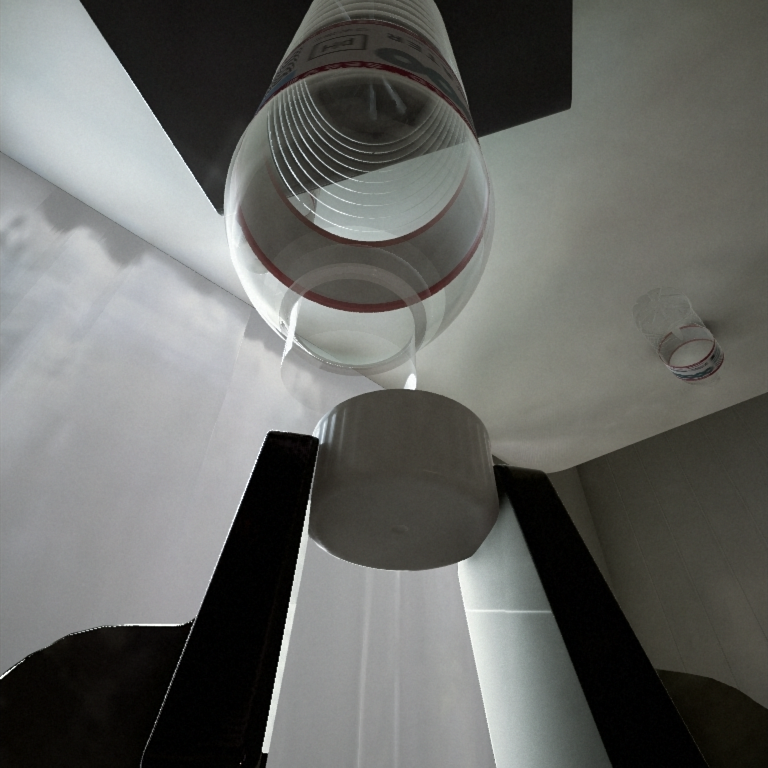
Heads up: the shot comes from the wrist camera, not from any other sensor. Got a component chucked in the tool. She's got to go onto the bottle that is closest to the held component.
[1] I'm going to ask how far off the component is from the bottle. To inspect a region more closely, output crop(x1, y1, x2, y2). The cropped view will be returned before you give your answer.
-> crop(190, 170, 610, 590)
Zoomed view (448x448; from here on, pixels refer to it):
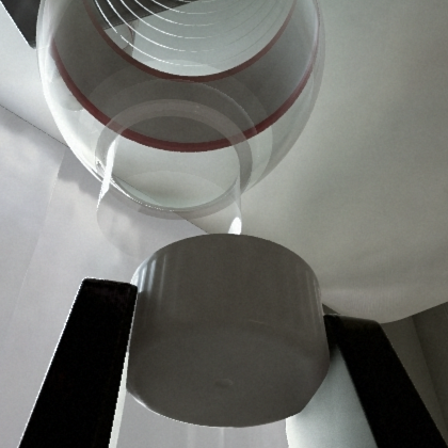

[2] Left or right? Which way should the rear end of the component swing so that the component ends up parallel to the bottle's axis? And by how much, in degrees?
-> right, 1 degree

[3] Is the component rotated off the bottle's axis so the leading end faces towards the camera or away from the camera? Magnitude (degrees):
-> away, 7 degrees

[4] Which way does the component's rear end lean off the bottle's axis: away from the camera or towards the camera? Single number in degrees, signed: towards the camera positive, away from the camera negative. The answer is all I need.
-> 7
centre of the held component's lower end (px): [224, 301]
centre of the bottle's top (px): [173, 170]
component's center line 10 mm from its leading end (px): [224, 363]
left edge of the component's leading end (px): [129, 297]
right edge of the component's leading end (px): [318, 306]
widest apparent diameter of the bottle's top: 159 px
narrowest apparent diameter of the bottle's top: 117 px
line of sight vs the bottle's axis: 43 degrees
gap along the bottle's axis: 27 mm
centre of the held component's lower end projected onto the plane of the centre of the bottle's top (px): [221, 172]
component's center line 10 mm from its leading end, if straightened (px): [225, 368]
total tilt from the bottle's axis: 7 degrees
